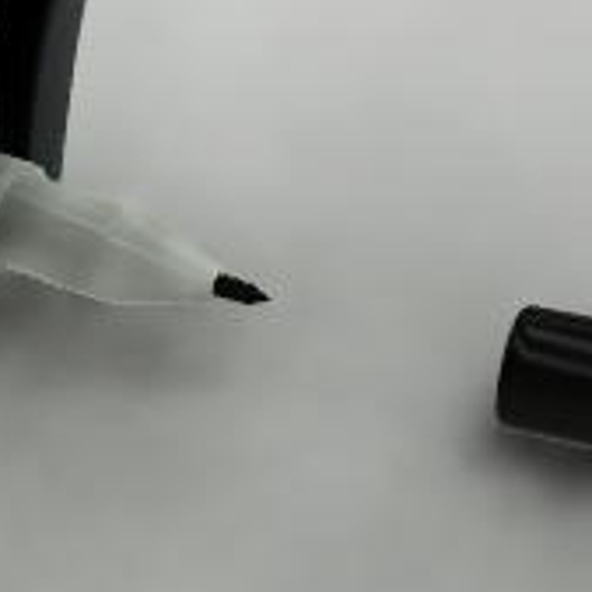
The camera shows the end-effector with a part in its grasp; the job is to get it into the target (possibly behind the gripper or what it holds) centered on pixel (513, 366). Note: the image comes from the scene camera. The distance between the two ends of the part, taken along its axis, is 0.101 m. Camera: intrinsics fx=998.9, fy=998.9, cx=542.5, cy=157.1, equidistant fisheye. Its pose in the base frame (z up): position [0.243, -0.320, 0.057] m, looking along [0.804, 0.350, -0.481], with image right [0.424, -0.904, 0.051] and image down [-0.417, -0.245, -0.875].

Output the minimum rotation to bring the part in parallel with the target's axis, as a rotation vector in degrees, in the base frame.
[-6, -1, -4]

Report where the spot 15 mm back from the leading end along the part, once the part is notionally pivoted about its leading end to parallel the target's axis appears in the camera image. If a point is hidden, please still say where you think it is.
[125, 262]

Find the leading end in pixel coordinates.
[272, 300]

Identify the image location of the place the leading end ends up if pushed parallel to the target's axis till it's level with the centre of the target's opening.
[507, 355]

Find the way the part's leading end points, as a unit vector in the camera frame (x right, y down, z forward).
[0.97, 0.23, -0.10]

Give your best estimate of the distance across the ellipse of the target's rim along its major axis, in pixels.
107

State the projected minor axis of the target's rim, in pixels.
21

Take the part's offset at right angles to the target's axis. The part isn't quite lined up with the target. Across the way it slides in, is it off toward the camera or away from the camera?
toward

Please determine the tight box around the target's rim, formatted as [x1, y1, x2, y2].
[497, 313, 528, 418]

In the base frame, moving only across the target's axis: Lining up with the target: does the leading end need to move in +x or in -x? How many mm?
2 mm +x

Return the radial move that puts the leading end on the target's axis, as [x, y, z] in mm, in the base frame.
[2.0, 0.3, -2.7]

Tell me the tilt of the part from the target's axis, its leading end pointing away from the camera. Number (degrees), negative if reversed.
+7

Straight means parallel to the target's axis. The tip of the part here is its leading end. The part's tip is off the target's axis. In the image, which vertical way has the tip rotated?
Down

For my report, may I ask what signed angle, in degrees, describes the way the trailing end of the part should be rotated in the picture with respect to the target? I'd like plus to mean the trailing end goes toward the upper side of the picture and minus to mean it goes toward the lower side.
-2°
